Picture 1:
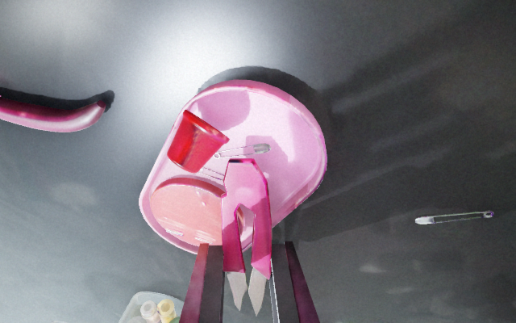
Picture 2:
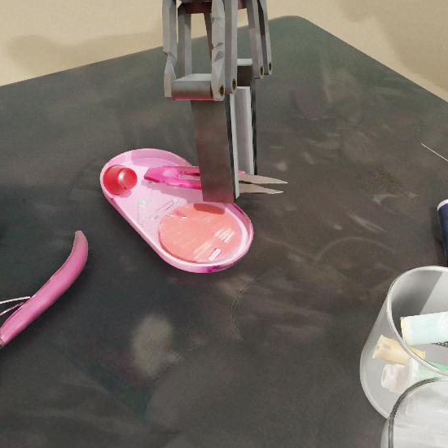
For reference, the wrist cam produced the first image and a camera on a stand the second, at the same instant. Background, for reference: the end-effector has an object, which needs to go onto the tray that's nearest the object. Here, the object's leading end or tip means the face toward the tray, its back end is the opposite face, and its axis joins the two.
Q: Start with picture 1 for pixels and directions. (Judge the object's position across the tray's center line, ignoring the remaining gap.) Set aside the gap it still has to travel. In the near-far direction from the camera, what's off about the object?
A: It's too far from the camera.

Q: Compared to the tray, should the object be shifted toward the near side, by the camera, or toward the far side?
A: Toward the near side, 14.1 mm.

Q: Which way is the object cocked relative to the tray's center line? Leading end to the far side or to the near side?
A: far side

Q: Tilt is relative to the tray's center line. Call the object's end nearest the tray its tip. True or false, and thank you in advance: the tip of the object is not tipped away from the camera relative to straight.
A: False

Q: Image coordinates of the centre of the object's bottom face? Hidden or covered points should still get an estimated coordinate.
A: (247, 245)

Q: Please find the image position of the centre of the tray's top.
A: (217, 194)

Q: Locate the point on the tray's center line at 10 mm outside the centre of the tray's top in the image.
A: (211, 210)

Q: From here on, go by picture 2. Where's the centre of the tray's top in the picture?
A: (174, 201)

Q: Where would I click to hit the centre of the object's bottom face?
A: (213, 181)

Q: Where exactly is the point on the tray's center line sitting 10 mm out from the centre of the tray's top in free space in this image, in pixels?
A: (175, 189)

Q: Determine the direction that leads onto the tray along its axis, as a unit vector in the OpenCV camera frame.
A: [-0.11, 0.67, 0.74]

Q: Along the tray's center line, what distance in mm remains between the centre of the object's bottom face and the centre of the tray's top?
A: 11.8 mm

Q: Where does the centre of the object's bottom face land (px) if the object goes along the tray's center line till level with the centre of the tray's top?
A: (212, 195)

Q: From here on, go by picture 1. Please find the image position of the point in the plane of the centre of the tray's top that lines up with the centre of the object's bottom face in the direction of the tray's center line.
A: (253, 226)

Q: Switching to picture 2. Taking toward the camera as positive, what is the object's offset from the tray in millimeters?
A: -9.0 mm

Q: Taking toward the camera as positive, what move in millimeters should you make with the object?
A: 9.0 mm

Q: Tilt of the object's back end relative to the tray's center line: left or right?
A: left

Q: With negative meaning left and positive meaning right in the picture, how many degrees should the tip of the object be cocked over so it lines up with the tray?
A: -10°
